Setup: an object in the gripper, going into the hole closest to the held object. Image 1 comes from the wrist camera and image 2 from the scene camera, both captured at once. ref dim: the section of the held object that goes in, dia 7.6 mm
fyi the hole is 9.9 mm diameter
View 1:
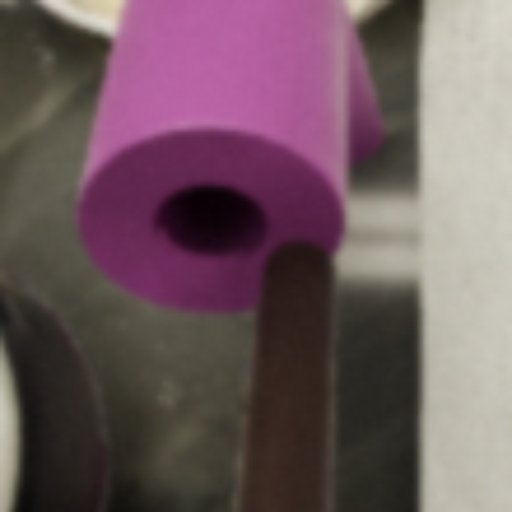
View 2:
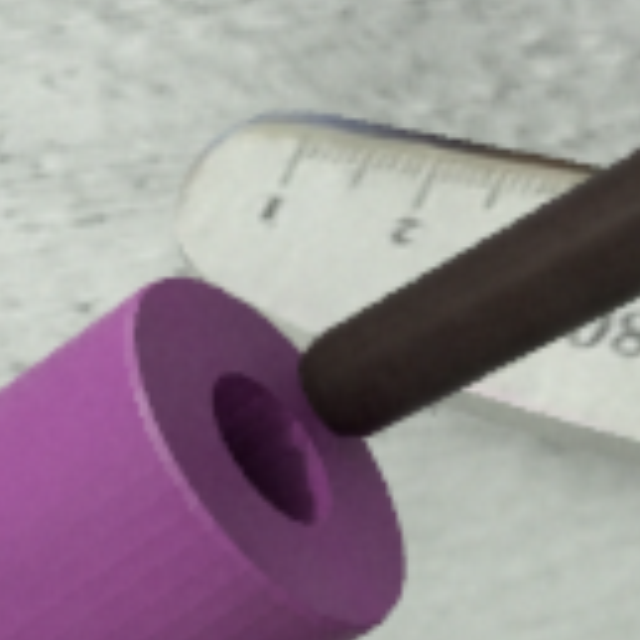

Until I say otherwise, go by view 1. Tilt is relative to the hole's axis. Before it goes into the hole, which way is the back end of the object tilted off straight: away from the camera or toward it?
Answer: The back end is tilted 6° away from the camera.
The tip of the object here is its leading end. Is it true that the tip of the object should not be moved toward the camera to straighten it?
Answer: Yes
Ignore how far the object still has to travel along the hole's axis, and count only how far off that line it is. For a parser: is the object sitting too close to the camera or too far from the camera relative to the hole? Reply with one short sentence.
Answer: It is too far from the camera.
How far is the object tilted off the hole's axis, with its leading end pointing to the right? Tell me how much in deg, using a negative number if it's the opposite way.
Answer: 1
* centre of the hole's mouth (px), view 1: (210, 226)
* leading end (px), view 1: (300, 255)
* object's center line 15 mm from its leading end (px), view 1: (290, 389)
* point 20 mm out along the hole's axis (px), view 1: (193, 398)
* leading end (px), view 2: (317, 400)
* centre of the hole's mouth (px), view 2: (271, 448)
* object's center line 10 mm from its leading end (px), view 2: (459, 322)
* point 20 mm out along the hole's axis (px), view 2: (542, 260)
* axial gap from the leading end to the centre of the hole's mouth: 0.2 mm
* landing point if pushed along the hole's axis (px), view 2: (315, 401)
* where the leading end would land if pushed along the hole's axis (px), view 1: (300, 254)
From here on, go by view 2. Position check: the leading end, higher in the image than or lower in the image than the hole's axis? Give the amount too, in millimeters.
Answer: 0.8 mm higher
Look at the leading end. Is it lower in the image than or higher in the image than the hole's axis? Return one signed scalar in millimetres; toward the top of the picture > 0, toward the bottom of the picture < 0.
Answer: 0.8
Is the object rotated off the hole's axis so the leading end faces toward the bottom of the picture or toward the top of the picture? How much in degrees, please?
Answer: 6 deg up
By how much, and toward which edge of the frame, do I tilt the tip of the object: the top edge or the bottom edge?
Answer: 6° toward the bottom edge
